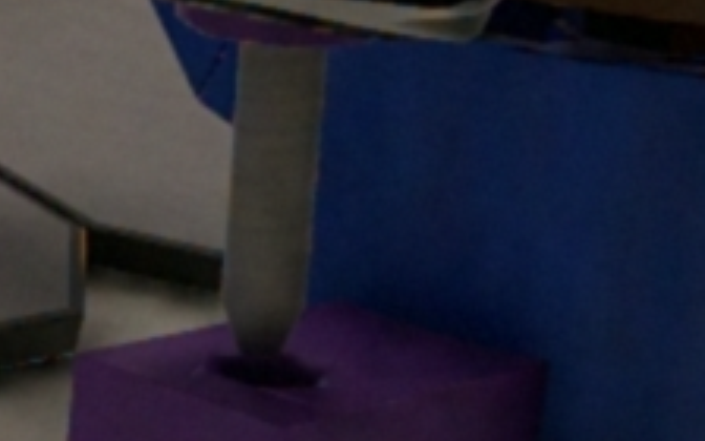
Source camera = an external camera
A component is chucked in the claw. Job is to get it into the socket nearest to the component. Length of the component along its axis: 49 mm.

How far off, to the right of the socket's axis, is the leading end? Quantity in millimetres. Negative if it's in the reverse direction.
-0.6
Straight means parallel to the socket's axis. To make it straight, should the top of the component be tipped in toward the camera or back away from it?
It should be tipped 4 degrees back away from the camera.
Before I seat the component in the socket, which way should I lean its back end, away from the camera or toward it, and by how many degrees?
Away from the camera, by 4 degrees.
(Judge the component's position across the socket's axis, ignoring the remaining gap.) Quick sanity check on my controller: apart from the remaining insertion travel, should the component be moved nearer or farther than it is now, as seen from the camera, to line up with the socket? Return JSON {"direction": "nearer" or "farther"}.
{"direction": "farther"}
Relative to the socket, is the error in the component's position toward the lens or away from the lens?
Toward the lens
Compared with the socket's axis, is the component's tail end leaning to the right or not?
no
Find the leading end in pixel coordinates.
(258, 353)
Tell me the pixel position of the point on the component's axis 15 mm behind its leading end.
(275, 151)
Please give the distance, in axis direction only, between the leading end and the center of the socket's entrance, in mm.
1.7
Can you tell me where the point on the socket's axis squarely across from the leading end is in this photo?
(268, 346)
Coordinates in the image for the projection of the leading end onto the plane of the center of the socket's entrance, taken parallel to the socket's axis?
(256, 375)
